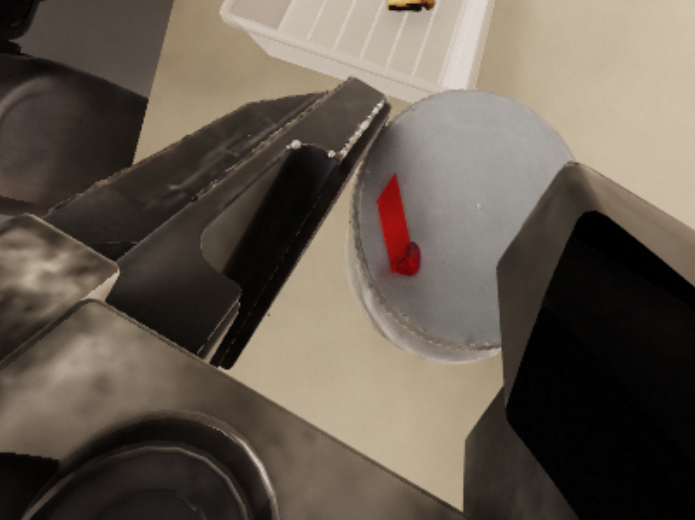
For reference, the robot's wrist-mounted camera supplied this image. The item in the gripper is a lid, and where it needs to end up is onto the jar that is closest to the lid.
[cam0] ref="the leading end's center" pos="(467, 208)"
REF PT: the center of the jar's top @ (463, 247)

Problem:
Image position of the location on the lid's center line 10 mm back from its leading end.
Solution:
(481, 205)
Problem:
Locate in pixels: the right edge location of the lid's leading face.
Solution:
(573, 209)
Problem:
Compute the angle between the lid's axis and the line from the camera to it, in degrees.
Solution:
15.9
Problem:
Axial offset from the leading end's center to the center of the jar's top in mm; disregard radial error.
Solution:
Hard to tell from nearly end-on: about 2 to 14 mm. A look from the side would settle it.
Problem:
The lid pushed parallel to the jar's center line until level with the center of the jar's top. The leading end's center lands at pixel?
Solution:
(463, 209)
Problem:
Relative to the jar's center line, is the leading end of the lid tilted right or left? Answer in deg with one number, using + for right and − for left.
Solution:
-2.7
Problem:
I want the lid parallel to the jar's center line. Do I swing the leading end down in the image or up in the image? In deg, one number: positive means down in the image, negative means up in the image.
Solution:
-0.8
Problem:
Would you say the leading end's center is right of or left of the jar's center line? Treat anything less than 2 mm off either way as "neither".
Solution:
neither
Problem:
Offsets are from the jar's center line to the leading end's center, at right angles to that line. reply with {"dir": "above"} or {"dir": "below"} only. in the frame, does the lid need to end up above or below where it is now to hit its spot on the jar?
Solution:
{"dir": "below"}
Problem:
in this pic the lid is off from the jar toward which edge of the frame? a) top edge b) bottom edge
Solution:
a
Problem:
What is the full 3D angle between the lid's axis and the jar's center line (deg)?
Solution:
2.8
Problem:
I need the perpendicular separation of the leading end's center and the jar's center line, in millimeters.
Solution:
8
